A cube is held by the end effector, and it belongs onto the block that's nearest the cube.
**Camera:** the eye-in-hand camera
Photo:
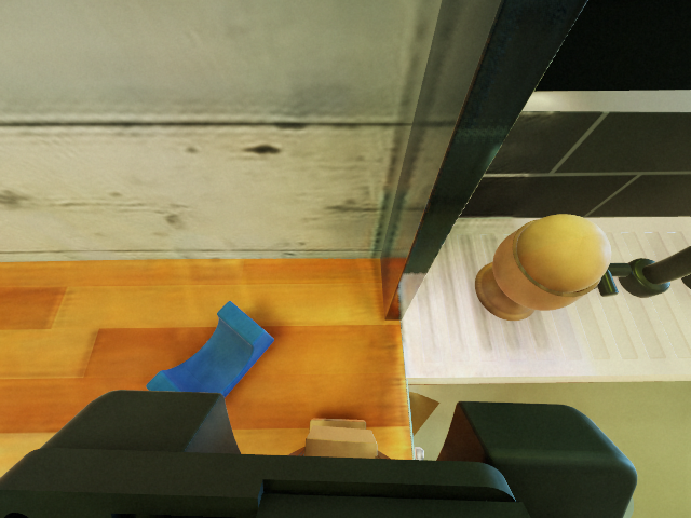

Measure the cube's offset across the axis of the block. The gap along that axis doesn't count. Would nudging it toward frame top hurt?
No
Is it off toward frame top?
No
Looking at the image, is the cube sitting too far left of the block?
No
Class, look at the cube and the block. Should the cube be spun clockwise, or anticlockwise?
anticlockwise
